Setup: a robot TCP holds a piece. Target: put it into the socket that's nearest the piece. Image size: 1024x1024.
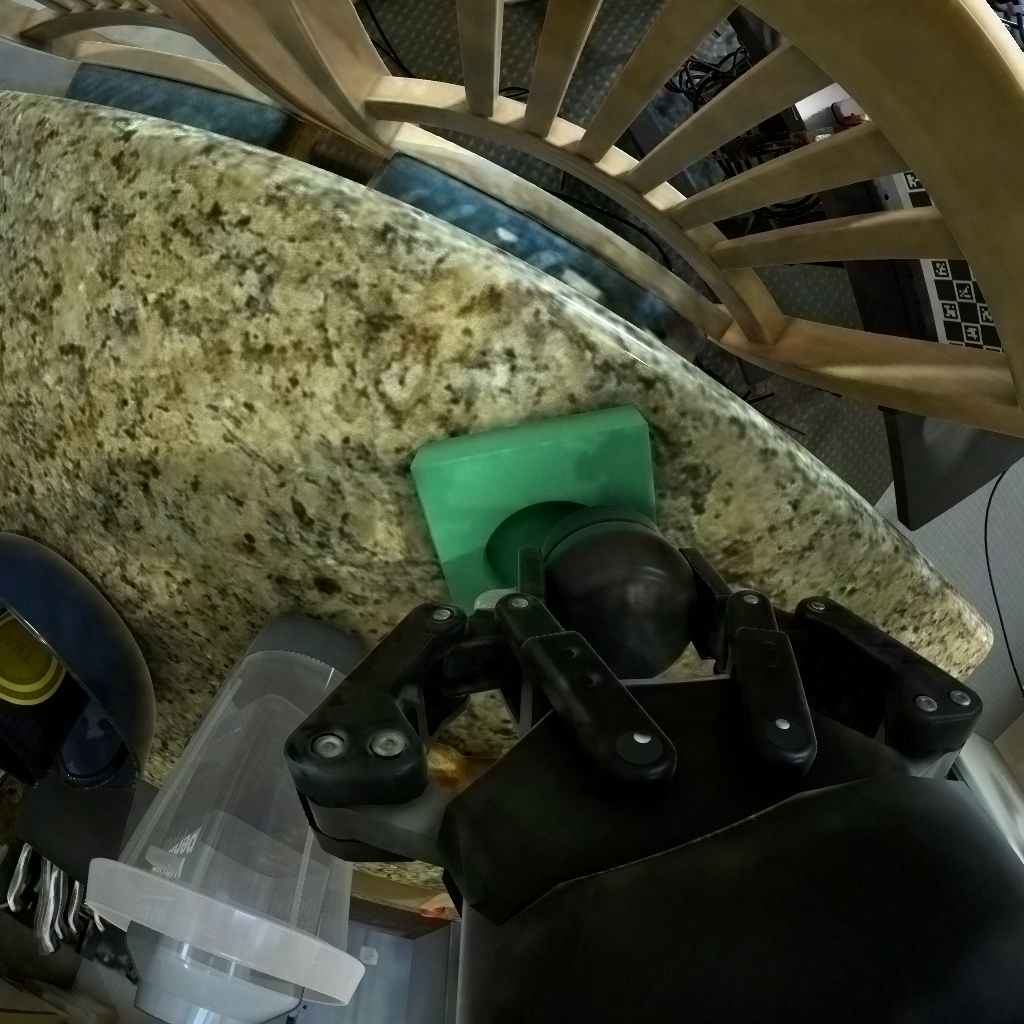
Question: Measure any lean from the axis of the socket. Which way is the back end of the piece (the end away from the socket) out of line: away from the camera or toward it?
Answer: Toward it
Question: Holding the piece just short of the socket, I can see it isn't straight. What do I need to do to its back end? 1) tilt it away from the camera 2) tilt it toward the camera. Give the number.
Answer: 1
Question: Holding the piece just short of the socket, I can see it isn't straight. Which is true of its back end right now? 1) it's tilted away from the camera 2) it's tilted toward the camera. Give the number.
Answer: 2
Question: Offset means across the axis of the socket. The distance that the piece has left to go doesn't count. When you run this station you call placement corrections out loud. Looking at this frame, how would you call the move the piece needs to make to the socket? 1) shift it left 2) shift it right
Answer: 1
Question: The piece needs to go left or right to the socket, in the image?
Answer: Left
